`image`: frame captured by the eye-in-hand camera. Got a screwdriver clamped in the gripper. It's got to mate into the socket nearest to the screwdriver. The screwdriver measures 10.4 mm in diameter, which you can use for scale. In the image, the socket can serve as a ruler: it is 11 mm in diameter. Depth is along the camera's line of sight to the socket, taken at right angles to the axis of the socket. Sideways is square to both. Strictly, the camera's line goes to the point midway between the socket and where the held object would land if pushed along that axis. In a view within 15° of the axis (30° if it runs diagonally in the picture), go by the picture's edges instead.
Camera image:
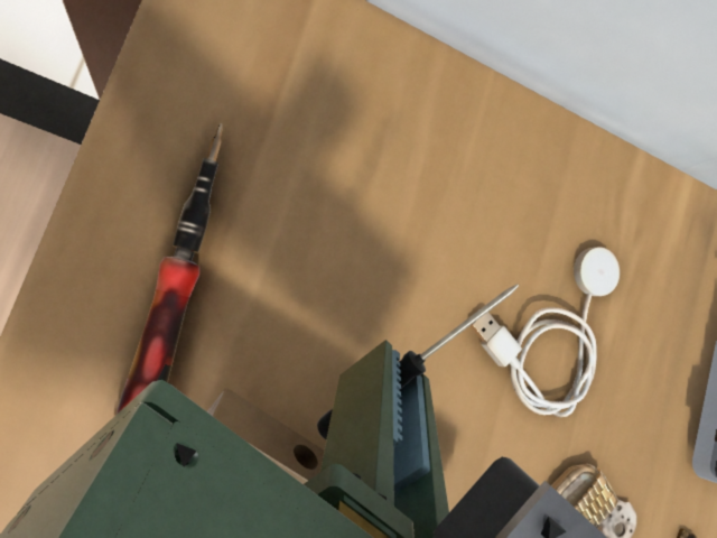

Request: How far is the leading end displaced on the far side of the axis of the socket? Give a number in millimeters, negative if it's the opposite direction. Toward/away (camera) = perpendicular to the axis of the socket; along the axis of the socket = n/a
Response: 9.4
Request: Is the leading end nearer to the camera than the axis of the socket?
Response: no
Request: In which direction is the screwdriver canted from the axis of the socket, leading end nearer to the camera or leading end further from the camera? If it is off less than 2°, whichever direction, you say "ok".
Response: ok
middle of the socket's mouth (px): (305, 456)
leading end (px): (323, 431)
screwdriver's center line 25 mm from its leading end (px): (371, 396)
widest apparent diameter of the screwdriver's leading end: 25 px
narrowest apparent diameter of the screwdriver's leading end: 13 px
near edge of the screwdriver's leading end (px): (319, 436)
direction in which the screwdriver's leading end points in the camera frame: [-0.72, 0.62, 0.32]
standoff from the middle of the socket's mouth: 7.1 mm
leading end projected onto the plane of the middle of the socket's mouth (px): (313, 443)
